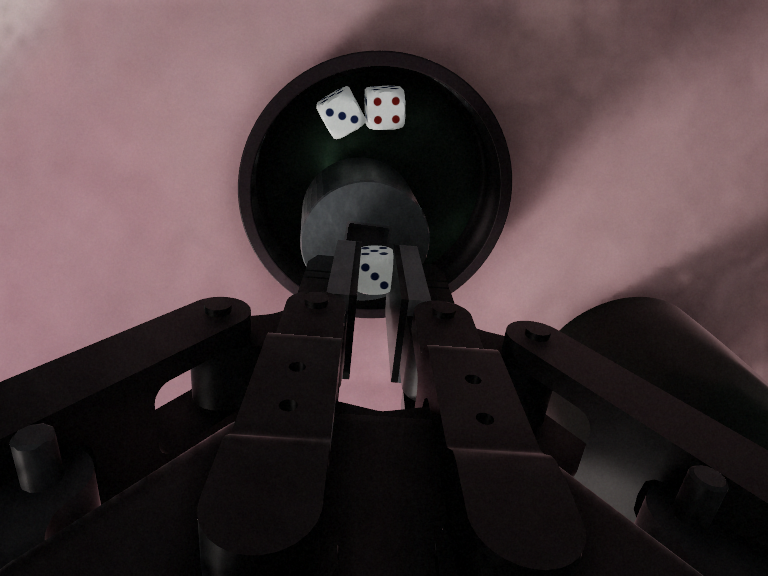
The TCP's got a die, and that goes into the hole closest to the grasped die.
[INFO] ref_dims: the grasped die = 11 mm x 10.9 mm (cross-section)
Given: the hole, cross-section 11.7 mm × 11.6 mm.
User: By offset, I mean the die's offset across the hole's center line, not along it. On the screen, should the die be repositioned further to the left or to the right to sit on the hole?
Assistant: It should be repositioned further to the left.
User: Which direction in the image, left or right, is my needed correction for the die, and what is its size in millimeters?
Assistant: Left, 1 mm
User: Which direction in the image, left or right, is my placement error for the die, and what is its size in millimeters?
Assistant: Right, 1 mm
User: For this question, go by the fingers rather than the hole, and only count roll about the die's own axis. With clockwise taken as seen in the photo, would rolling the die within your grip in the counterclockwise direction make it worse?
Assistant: Yes
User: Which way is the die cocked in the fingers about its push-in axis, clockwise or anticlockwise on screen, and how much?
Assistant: anticlockwise, 6°
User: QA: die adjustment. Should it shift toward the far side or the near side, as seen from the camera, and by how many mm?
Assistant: Near side, 5 mm
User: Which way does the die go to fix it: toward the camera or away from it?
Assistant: Toward the camera, 5 mm.
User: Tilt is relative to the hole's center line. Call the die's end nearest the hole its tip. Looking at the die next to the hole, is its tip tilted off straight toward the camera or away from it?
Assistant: Its tip is tilted off away from the camera.
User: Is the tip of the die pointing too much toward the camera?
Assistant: No
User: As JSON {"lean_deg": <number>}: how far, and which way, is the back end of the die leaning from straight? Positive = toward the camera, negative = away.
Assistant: {"lean_deg": 7}
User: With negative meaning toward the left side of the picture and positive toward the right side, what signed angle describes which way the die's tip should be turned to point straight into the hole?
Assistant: -4°
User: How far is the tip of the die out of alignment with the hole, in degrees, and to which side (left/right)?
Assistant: 4 degrees, right
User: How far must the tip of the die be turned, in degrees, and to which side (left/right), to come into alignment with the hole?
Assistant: 4 degrees, left
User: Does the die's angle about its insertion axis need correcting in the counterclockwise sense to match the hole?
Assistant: No.
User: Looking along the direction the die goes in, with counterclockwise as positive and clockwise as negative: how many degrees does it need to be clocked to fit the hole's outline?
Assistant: -11°
